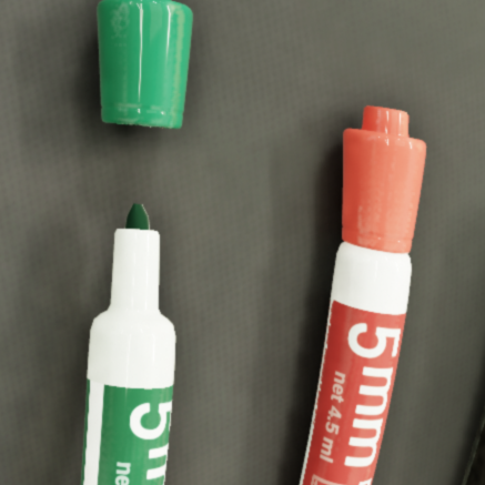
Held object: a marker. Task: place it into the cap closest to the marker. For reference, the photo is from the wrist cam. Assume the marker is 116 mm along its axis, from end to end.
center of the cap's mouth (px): [141, 125]
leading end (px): [137, 204]
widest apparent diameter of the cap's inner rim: 70 px
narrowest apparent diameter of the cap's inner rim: 1 px
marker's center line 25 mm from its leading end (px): [133, 330]
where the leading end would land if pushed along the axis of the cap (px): [142, 125]
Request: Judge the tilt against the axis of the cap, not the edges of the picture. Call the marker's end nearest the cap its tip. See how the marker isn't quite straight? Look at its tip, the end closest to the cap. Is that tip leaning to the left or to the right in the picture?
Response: Left
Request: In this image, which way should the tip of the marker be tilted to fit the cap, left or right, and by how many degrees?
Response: Right, 2.3 degrees
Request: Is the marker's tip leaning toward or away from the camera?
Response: It's leaning away from the camera.
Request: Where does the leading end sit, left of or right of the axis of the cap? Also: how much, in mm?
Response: 0.1 mm right
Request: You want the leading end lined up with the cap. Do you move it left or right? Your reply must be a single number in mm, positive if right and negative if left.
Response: -0.1
